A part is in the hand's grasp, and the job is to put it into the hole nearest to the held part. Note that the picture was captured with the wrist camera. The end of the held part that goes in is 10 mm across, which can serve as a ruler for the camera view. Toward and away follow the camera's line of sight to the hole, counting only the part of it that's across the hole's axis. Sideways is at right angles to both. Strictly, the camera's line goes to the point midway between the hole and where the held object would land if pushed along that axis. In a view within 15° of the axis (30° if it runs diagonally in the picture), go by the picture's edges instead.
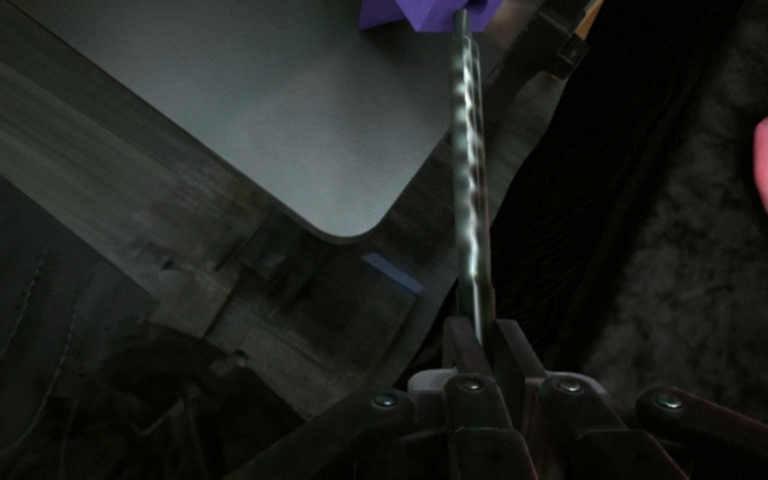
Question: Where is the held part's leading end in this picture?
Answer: (461, 14)

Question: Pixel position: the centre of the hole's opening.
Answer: (473, 9)

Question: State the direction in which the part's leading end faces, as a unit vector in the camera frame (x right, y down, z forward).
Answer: [0.00, -0.96, 0.29]

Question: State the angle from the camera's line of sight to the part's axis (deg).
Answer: 53

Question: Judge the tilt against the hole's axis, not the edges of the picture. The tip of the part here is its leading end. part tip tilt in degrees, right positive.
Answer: 26

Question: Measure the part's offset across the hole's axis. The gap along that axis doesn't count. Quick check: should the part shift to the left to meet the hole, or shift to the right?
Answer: It should shift to the right.

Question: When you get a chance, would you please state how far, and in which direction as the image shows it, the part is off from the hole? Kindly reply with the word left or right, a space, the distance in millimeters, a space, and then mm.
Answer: left 4.2 mm

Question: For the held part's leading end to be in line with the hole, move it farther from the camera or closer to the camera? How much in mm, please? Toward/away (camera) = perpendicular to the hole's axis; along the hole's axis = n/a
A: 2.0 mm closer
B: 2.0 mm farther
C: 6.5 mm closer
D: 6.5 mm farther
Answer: D

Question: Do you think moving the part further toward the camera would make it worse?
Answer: Yes

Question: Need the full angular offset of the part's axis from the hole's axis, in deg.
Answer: 27
